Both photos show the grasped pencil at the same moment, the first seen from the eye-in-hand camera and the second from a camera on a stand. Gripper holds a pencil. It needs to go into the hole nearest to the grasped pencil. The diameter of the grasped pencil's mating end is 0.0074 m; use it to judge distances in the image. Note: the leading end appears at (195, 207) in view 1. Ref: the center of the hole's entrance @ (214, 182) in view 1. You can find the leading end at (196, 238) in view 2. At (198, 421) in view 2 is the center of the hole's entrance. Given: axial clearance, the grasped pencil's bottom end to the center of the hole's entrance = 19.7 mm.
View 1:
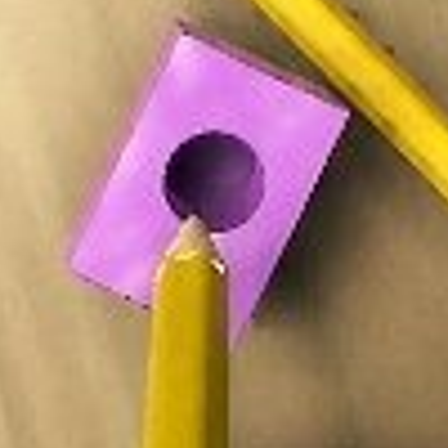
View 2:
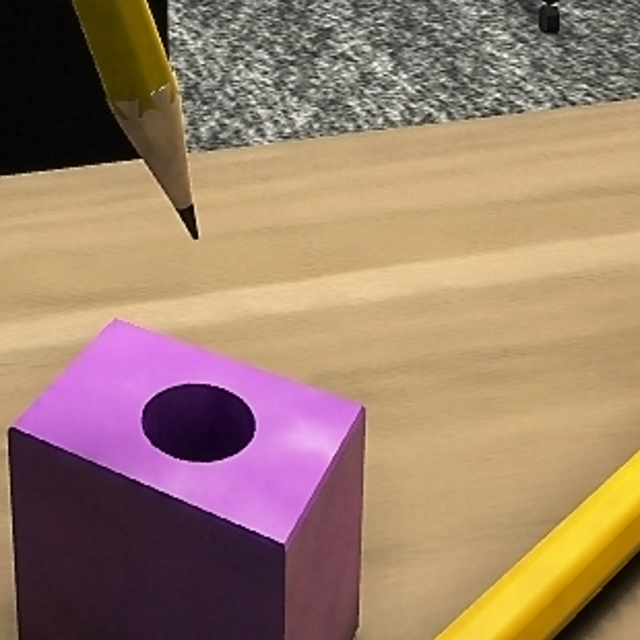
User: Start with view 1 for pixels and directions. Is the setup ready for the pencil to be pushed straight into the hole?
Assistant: Not yet. Swing the pencil's back end 3° right and 18° up in the image, pivoting on its leading end. Move the pencil 2.8 mm right. Then slide it straight in.
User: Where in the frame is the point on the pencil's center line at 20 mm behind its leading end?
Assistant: (191, 299)
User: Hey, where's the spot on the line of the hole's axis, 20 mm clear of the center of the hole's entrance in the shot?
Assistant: (221, 207)
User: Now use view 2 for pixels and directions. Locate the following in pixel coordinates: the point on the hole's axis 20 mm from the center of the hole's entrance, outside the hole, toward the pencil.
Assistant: (197, 250)
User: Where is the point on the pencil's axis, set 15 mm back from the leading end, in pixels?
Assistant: (148, 107)
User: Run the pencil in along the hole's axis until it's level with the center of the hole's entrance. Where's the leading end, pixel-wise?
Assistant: (197, 403)
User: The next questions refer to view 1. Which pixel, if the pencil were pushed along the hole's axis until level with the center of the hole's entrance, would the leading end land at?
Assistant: (190, 183)
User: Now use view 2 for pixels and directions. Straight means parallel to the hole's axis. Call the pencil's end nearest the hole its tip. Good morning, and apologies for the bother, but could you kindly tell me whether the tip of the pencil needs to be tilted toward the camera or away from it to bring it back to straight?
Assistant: Away
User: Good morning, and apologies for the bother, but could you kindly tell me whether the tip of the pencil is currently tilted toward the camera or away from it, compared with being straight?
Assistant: Toward
